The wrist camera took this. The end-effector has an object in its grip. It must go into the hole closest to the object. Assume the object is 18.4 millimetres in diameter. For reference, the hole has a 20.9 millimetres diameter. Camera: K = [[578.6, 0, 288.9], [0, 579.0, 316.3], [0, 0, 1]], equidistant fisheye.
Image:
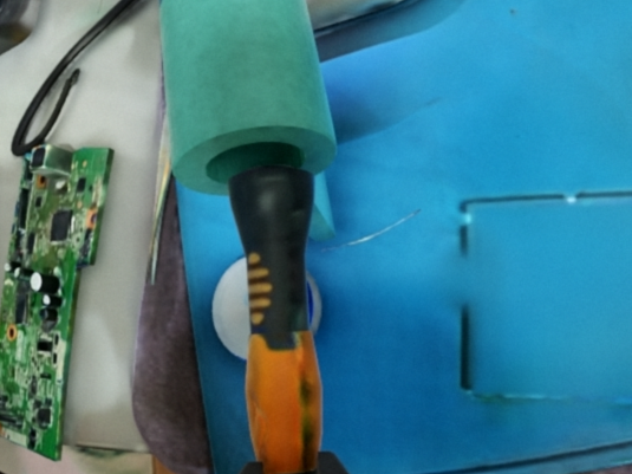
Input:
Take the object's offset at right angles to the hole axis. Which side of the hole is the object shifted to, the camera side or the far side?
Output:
The far side, 1.6 mm.

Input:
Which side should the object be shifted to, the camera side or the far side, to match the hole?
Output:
The camera side, 1.6 mm.

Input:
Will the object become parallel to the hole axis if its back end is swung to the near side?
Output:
Yes

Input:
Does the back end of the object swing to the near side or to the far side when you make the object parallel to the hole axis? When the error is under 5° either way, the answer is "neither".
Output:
Near side

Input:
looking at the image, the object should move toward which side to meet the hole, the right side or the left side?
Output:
the left side

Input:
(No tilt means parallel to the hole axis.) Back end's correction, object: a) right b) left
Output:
a

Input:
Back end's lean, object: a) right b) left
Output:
b

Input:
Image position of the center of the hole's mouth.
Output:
(255, 165)

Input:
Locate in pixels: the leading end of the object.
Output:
(270, 171)

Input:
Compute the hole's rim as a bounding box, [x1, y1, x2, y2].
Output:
[204, 141, 305, 185]

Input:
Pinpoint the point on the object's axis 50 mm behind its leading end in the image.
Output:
(285, 414)

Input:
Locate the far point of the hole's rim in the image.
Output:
(259, 183)

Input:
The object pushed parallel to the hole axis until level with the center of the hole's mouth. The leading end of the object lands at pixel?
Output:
(269, 165)
